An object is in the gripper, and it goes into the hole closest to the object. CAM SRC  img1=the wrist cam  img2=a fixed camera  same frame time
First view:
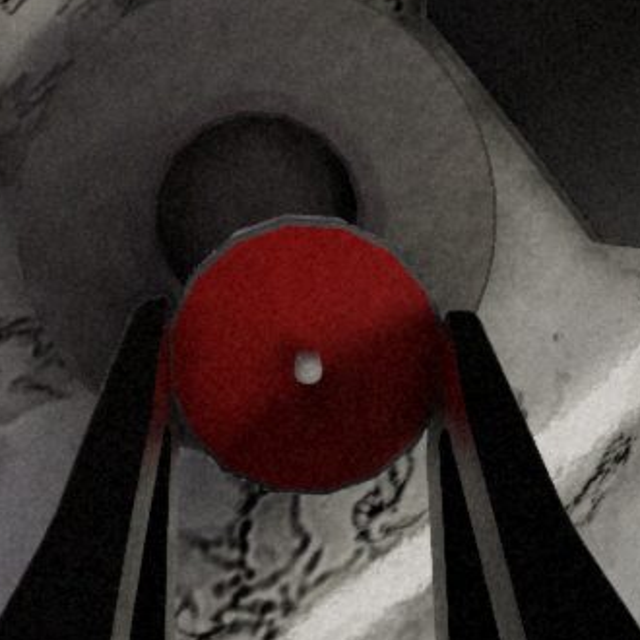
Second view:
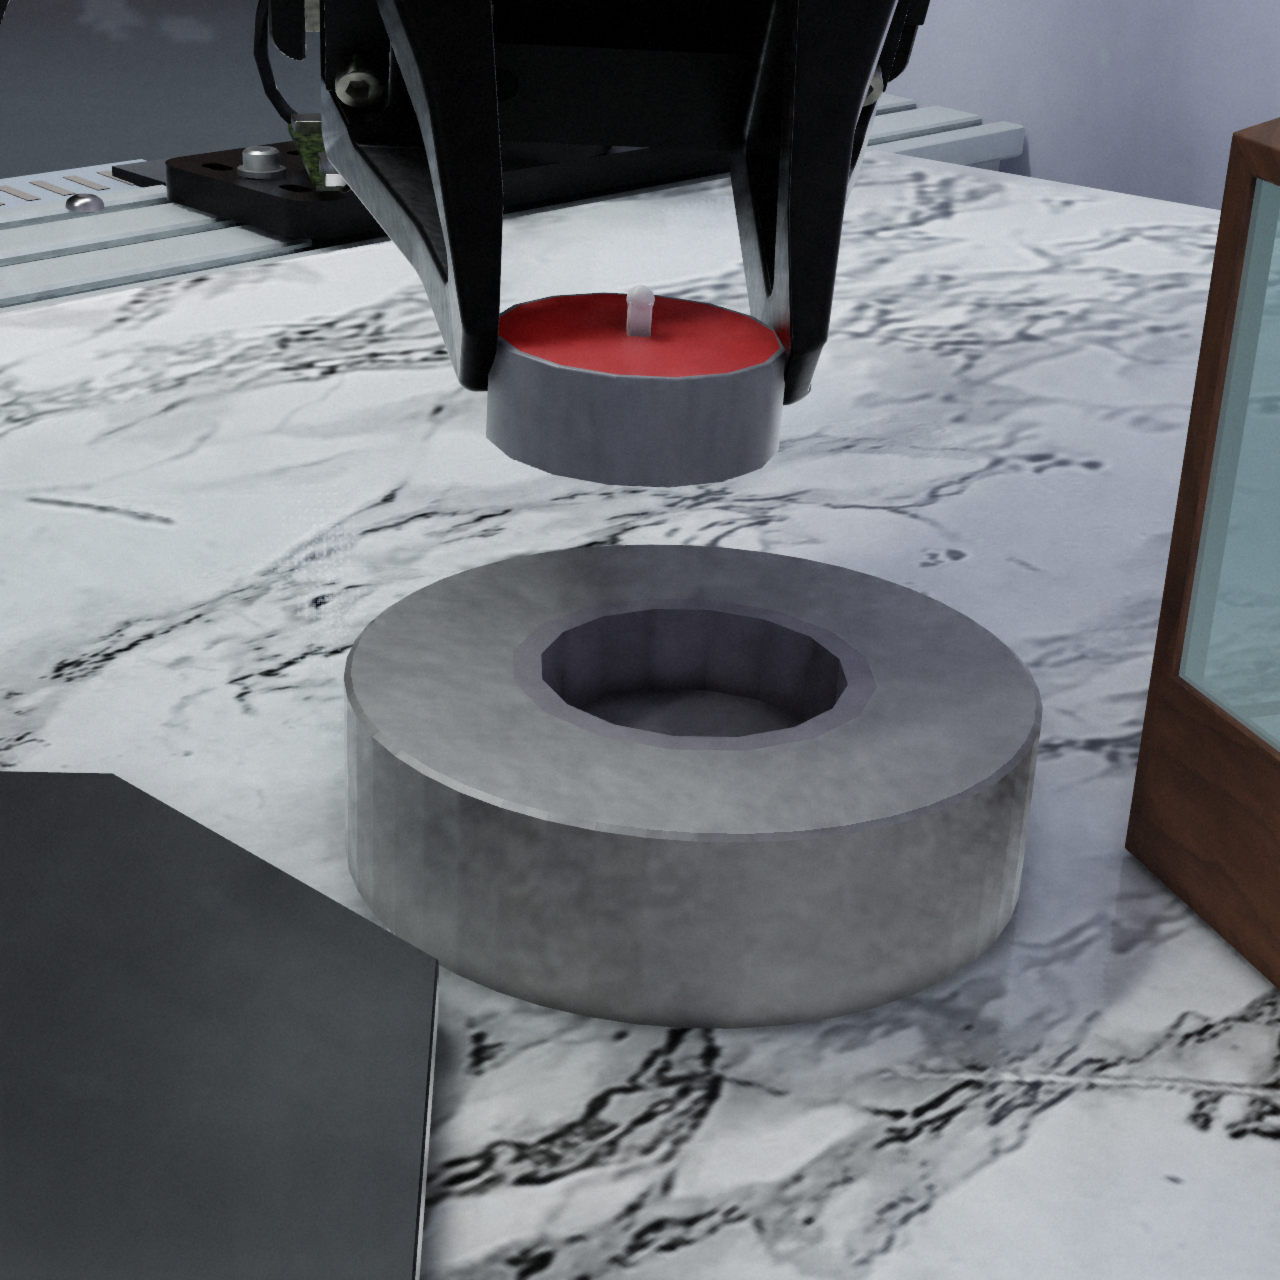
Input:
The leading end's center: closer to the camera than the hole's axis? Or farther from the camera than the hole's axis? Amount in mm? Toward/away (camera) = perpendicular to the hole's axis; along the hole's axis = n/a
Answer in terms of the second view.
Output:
Farther, 16 mm
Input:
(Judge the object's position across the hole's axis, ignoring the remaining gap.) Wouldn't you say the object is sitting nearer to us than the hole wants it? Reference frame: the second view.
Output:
No
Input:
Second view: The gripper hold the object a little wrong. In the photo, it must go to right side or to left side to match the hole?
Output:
Right side
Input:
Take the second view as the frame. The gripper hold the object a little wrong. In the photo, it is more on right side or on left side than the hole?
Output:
Left side
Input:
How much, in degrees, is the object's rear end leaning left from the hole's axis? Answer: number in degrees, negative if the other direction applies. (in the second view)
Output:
-1
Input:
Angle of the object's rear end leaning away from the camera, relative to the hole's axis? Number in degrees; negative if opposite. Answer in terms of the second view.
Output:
0
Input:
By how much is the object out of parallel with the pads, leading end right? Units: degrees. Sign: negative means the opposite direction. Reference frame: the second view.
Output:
0
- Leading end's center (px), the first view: [303, 342]
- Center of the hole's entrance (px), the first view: [255, 220]
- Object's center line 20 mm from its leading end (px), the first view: [308, 372]
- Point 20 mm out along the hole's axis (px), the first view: [254, 227]
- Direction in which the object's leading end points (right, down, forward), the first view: [-0.12, -0.12, 0.99]
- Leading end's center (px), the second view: [631, 436]
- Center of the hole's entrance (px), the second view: [693, 669]
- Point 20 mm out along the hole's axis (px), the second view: [702, 524]
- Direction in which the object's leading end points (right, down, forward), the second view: [-0.07, 0.91, 0.41]
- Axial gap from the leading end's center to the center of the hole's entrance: 26 mm
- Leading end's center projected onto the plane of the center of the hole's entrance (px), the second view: [623, 617]
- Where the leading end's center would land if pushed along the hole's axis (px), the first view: [296, 313]
